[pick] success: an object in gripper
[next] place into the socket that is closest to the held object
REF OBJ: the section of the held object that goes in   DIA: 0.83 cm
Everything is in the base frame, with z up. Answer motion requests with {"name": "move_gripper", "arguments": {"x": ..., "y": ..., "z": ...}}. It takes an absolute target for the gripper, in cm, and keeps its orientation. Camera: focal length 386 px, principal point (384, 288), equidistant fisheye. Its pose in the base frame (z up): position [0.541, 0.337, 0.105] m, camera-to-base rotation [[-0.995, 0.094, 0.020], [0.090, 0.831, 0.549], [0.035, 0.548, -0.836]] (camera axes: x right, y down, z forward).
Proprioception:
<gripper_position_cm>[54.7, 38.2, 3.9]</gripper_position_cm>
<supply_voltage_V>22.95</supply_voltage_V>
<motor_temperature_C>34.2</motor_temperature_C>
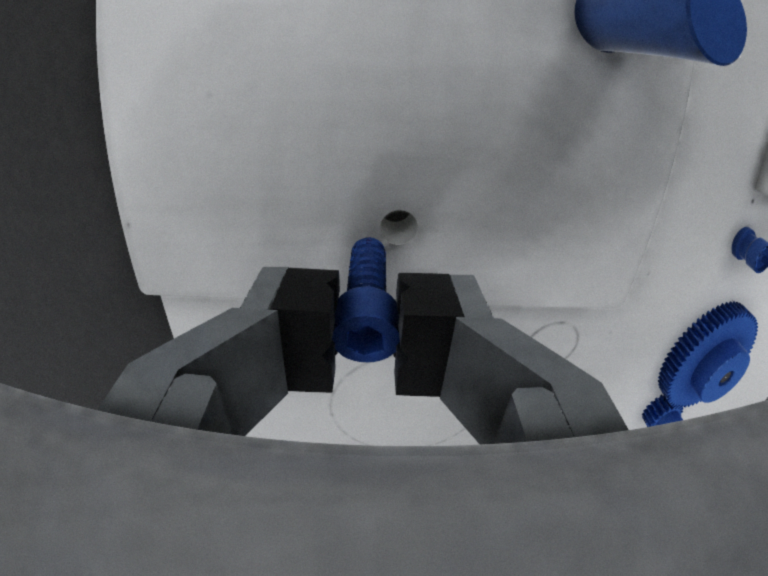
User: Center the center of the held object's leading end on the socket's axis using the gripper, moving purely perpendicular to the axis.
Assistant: {"name": "move_gripper", "arguments": {"x": 53.9, "y": 37.8, "z": 3.9}}
